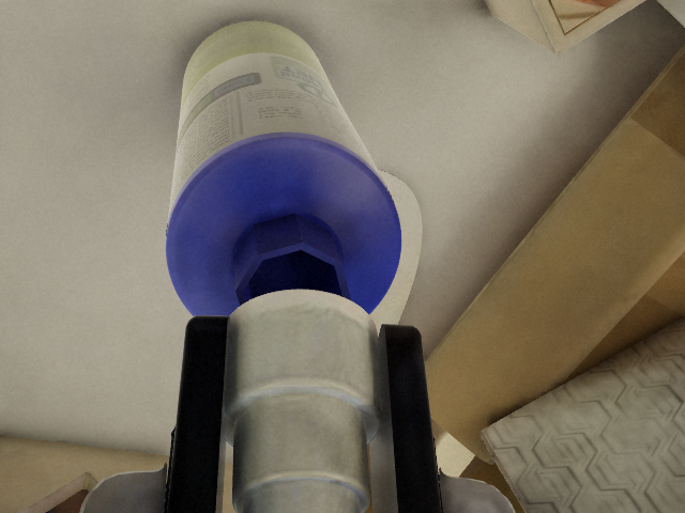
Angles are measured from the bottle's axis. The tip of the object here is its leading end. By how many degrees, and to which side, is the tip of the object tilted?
9° to the right

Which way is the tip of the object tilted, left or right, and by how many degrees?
Right, 9 degrees

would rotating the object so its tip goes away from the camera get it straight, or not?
yes

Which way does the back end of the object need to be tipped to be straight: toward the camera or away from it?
The back end needs to be tipped toward the camera.

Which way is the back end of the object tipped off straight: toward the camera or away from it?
The back end is tipped away from the camera.
